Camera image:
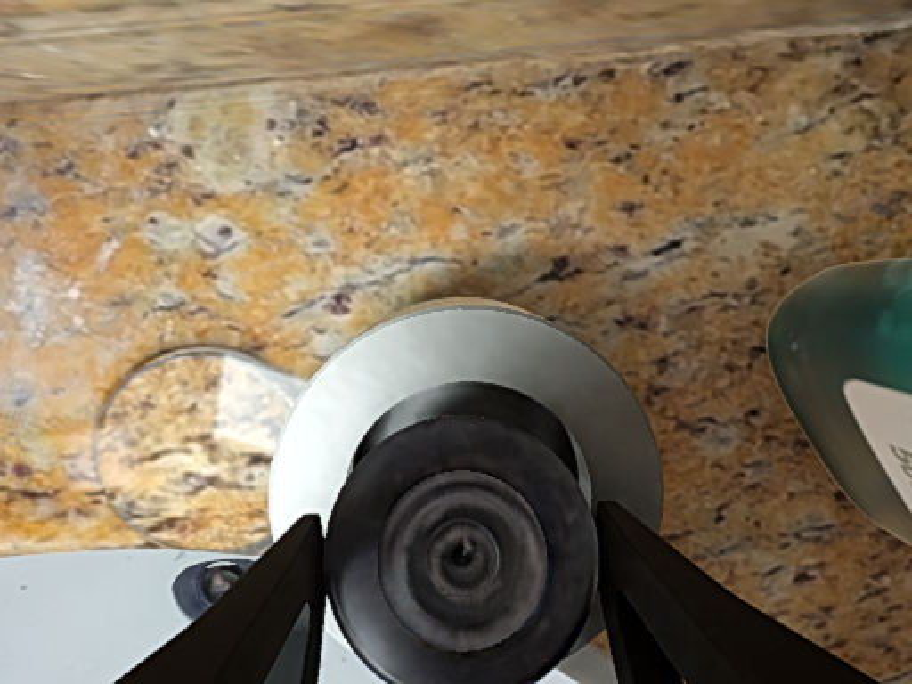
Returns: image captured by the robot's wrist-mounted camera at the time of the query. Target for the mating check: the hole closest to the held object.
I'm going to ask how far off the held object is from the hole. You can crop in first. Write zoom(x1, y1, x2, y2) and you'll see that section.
zoom(290, 234, 740, 684)
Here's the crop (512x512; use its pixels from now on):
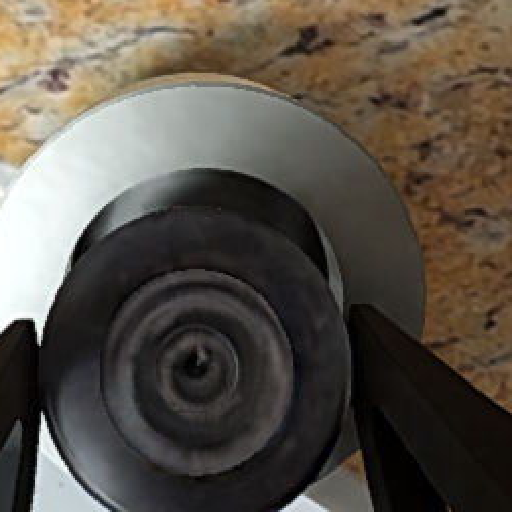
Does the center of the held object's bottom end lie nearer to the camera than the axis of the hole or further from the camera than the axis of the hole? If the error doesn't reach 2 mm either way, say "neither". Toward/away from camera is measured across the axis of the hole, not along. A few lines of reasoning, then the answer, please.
Leading end at [194, 359], hole at [202, 307]
Gap along the axis ≈ 11.7 mm
Pushed straight in, it lands at [192, 329]
Its miss has a component of 21.1 px further from the camera
Scale that way ≈ 5.35 px/mm
Offset = 21.1 / 5.35 = 3.9 mm
Final answer: further
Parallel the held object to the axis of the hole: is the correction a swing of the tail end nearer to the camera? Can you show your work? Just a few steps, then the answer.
If it were straight, the held object would be seen about 26° from end-on
It's seen about 4° from end-on
Its tail end leans 26 - 4 = 22° nearer to the camera, so its leading end points further from the camera
Final answer: no
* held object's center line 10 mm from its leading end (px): [195, 364]
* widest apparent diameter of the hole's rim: 284 px
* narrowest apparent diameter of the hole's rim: 270 px
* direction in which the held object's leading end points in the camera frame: [0.00, 0.26, 0.97]
